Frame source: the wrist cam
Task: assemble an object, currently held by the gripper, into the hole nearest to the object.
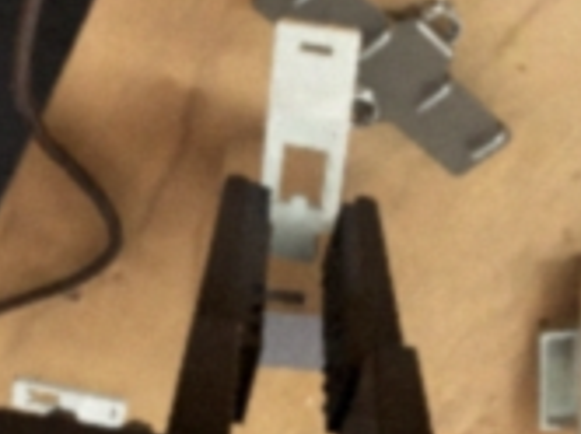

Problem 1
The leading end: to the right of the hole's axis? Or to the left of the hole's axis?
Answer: right

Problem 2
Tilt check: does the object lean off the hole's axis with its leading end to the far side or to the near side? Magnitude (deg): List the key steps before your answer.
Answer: Leading end at [292, 257]
30 mm back along its center line: [312, 84]
If it were straight, that would be at [316, 108]
The difference has a component of 29.2 px to the far side
At about 3.91 px/mm, that's 29.2 / 3.91 = 7.5 mm
Its back end leans asin(7.5 / 30) = 14° that way, so its leading end points to the near side
Answer: 14° to the near side

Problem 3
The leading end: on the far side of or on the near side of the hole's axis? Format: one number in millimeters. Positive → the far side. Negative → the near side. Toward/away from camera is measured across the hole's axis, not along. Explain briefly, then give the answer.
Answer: Leading end at [292, 257], hole at [271, 295]
Gap along the axis ≈ 19.8 mm
Pushed straight in, it lands at [280, 336]
Its miss has a component of 39.0 px to the near side
Scale that way ≈ 4.11 px/mm
Offset = 39.0 / 4.11 = 9.5 mm
Answer: -9.5

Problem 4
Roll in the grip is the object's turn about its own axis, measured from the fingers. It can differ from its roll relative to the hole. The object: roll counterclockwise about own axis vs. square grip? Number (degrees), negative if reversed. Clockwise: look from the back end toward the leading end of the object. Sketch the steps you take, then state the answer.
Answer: Across its leading end, its midline runs from [269, 252] to [316, 261]
Square in the fingers, that would run from [269, 255] to [316, 259]
So it's rolled about 13° clockwise
Answer: -13
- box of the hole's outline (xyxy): [235, 285, 306, 305]
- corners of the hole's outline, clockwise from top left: [236, 285], [306, 292], [306, 305], [235, 298]
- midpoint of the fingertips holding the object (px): [292, 226]
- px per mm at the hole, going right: 5.5
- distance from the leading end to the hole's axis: 9.9 mm
